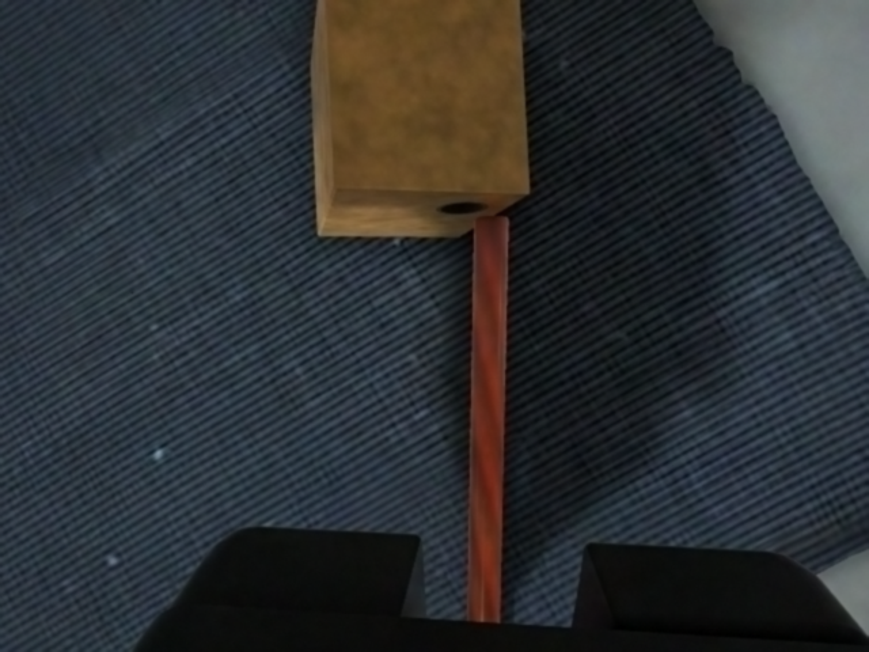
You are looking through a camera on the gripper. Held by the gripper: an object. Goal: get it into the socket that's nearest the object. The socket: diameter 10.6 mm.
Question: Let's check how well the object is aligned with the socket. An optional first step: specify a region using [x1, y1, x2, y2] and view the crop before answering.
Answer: [410, 160, 560, 310]
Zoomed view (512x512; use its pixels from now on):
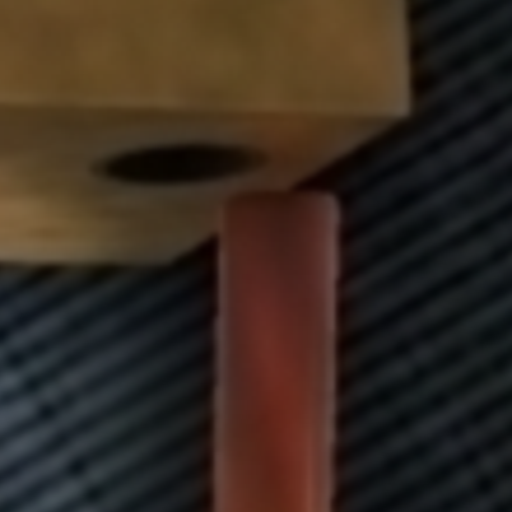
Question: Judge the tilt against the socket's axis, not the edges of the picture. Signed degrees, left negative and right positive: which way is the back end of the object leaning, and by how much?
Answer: -4°
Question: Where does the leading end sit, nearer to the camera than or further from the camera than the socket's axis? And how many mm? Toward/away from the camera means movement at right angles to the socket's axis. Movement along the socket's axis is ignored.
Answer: 0.6 mm further
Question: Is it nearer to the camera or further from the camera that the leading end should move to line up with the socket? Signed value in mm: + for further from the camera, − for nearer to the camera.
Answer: -0.6
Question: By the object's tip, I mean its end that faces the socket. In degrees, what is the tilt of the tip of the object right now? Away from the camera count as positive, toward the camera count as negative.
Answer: -5°
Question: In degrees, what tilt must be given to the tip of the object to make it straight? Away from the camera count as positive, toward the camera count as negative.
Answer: +5°
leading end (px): (278, 198)
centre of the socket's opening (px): (178, 165)
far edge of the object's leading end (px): (277, 206)
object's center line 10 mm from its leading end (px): (275, 340)
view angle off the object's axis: 82°
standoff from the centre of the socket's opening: 2.7 mm
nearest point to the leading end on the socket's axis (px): (180, 202)
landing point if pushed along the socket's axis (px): (276, 160)
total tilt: 6°
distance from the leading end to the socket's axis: 7.0 mm
